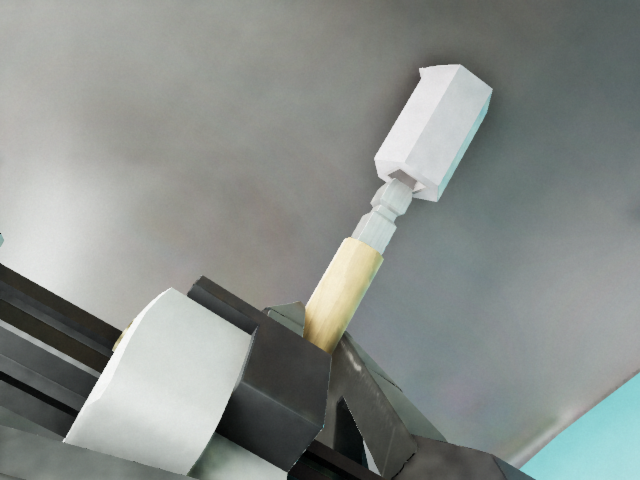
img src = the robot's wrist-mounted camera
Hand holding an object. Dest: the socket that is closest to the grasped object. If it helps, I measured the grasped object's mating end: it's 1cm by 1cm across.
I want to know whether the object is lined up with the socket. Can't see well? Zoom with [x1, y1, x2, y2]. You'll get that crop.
[350, 130, 500, 280]
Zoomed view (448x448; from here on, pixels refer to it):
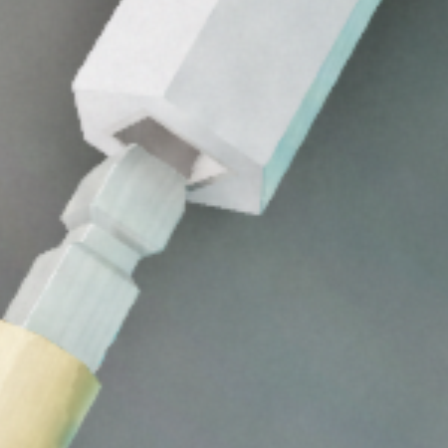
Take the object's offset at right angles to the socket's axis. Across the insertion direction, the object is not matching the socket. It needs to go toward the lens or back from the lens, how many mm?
Toward the lens, 3.0 mm.
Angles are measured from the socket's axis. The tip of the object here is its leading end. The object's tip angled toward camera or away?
away
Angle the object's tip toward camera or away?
toward
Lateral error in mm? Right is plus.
-1.1 mm
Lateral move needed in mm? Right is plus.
1.1 mm
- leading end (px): [147, 166]
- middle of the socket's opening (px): [167, 152]
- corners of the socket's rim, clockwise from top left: [110, 134], [148, 115], [228, 170], [184, 185]
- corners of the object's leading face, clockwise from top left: [104, 154], [133, 138], [193, 179], [160, 193]
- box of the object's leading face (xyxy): [104, 138, 193, 193]
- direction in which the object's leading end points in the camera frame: [0.50, -0.84, 0.20]
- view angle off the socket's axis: 69°
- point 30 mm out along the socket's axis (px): [40, 373]
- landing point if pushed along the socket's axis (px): [154, 155]
